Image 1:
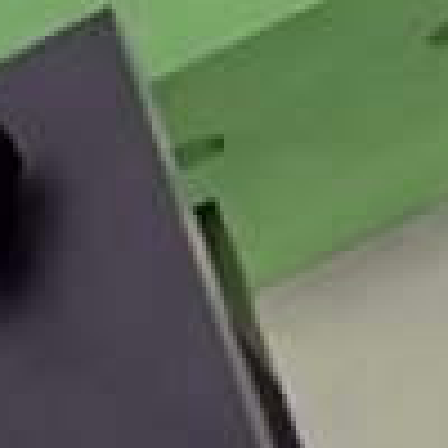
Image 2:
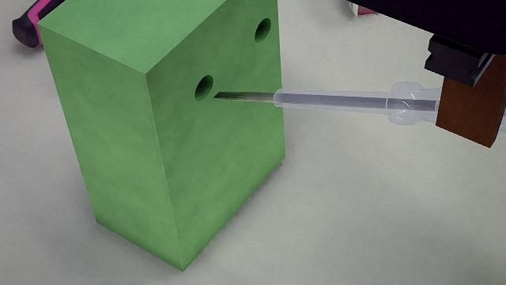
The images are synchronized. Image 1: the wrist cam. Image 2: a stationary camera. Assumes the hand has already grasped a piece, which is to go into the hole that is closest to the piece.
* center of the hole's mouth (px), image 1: [183, 157]
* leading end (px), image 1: [199, 205]
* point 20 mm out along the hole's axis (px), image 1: [257, 365]
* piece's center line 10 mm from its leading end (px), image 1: [229, 292]
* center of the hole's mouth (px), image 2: [204, 88]
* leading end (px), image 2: [216, 94]
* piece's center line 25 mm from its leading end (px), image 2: [285, 98]
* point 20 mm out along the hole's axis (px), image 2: [259, 114]
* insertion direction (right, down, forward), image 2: [-0.81, -0.39, 0.43]
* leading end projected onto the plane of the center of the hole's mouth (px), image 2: [203, 88]
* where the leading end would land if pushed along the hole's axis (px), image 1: [182, 158]
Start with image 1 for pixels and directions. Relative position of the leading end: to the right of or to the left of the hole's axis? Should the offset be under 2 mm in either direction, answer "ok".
ok
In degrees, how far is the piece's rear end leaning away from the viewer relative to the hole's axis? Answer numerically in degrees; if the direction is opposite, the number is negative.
-22
